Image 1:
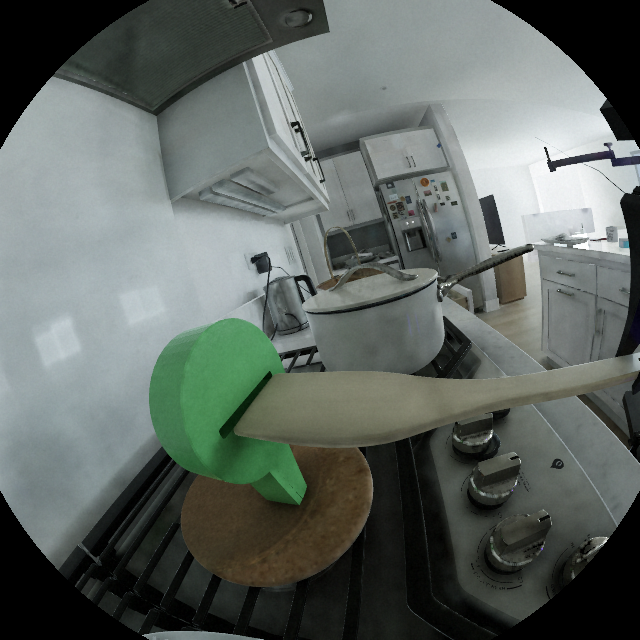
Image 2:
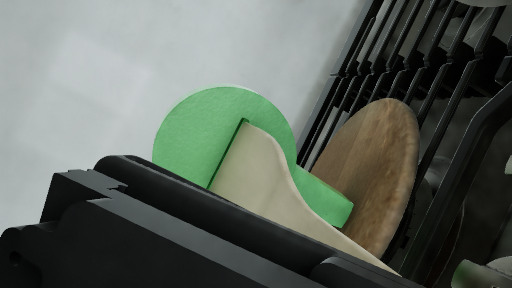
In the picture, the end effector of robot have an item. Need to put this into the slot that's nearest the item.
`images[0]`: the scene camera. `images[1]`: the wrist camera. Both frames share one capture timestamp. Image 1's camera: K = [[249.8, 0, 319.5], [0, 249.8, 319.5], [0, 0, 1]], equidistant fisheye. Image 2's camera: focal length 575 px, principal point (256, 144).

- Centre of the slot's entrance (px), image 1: (249, 400)
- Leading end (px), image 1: (254, 399)
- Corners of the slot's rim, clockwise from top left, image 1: (270, 370), (273, 377), (223, 440), (217, 431)
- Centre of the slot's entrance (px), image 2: (225, 159)
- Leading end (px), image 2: (225, 160)
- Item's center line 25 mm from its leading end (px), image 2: (235, 169)
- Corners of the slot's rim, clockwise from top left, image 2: (242, 116), (250, 120), (209, 201), (201, 197)
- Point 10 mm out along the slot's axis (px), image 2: (227, 162)
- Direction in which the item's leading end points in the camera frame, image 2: [-0.31, -0.21, 0.93]
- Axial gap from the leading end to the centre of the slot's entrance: 4.3 mm
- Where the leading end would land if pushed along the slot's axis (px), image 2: (225, 159)
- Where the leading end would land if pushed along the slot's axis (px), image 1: (249, 400)
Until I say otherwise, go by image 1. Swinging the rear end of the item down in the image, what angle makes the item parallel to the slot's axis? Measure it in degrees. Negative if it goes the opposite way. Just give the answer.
-6.2
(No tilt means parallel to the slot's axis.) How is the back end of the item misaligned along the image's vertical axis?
Tilted down
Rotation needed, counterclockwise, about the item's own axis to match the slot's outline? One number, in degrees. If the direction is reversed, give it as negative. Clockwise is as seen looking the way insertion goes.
0.5
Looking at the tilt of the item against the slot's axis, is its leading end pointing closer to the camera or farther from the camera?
Closer
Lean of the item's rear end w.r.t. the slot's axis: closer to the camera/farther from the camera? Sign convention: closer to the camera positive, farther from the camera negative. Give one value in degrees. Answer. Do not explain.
-7.5
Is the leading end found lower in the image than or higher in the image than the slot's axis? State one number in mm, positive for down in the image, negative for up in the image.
-0.5
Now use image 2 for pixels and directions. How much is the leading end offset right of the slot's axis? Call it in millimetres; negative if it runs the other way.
-0.5
